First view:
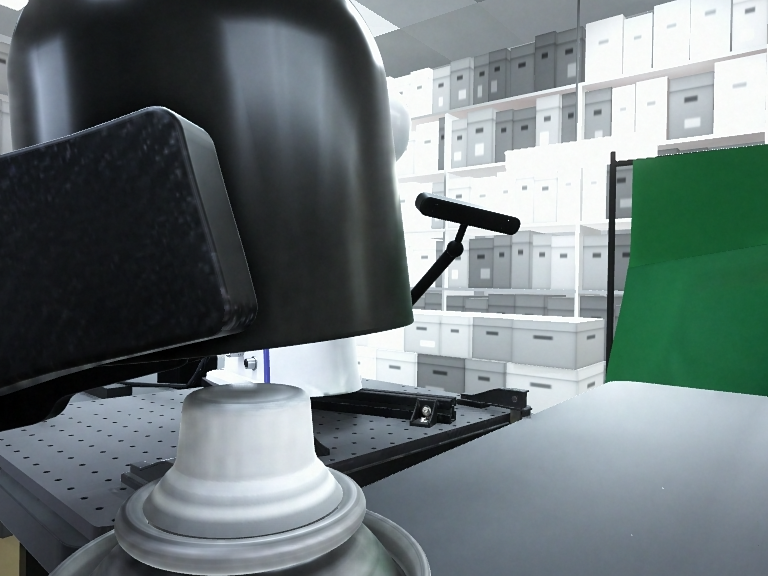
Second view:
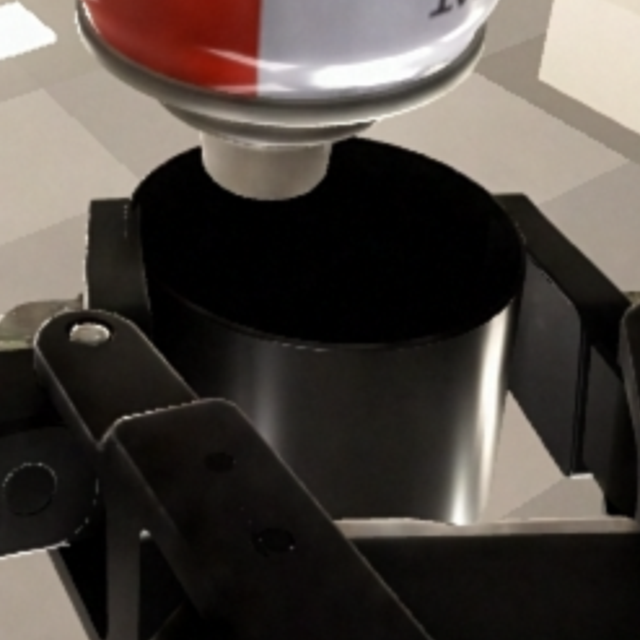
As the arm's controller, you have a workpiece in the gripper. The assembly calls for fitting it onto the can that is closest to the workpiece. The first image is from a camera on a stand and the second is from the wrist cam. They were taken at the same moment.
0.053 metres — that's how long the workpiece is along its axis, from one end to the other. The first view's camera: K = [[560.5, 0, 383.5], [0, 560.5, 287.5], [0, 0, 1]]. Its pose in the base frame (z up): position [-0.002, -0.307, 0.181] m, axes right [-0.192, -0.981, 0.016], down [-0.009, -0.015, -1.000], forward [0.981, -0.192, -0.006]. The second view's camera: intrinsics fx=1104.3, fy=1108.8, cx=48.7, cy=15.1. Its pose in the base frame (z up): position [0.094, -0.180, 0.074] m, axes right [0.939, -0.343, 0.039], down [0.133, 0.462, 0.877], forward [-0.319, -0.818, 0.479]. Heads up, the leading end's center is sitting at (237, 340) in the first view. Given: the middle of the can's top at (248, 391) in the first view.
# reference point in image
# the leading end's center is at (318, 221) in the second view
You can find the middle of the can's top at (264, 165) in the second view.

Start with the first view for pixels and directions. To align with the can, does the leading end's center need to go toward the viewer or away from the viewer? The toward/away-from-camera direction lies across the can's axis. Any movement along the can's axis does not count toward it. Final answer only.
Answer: Toward
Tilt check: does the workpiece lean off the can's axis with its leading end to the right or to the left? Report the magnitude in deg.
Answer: 6 degrees right
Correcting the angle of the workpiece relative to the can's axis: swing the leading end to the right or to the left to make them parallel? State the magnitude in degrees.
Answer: 6 degrees left
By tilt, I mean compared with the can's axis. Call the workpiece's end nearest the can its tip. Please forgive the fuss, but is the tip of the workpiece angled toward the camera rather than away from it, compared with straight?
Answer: Yes
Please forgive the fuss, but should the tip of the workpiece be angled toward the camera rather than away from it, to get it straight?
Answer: No
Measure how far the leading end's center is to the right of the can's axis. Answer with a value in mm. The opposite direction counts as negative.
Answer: -1.6
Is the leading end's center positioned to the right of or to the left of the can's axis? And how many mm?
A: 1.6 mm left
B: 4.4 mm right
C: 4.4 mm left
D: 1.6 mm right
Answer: A
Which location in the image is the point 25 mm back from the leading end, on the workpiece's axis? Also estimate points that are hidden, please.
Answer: (221, 173)
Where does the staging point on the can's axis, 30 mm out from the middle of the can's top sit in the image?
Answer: (252, 170)
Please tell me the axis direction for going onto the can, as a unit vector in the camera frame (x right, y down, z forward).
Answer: [-0.02, 1.00, 0.01]
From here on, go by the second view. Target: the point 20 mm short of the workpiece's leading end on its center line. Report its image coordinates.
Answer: (311, 342)
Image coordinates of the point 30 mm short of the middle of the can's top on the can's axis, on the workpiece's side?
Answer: (253, 328)
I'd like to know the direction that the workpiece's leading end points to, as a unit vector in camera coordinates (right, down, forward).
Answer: [-0.04, -0.93, -0.37]
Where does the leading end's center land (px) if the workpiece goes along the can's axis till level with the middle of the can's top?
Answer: (321, 184)
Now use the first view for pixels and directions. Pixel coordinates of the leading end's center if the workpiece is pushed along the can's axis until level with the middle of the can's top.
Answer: (237, 381)
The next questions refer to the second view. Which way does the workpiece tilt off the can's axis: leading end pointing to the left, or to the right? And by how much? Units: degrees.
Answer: 2 degrees left
